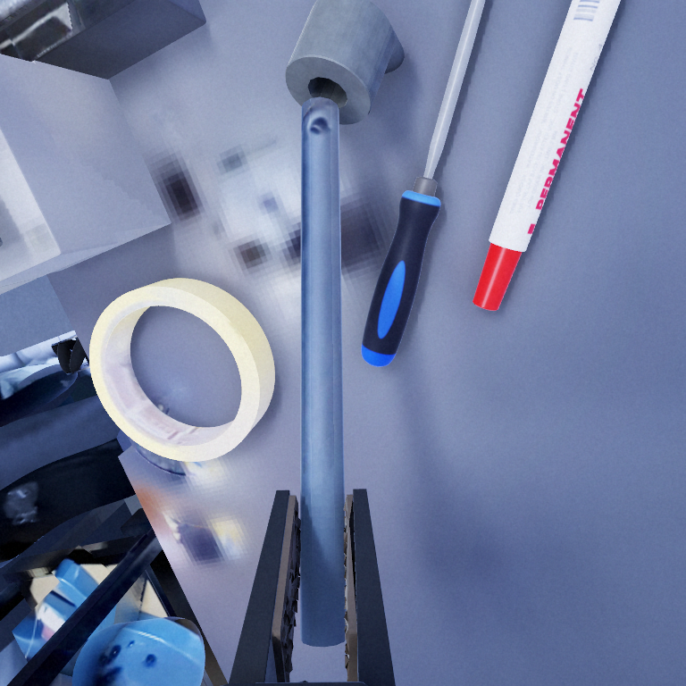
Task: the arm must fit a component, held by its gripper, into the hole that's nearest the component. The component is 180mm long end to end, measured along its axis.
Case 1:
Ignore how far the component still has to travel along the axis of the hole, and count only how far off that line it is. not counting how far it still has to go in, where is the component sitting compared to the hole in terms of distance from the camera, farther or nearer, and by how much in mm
farther, 0.9 mm
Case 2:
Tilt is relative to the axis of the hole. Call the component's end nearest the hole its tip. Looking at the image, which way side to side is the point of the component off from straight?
Left
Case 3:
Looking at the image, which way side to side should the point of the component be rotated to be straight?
Right
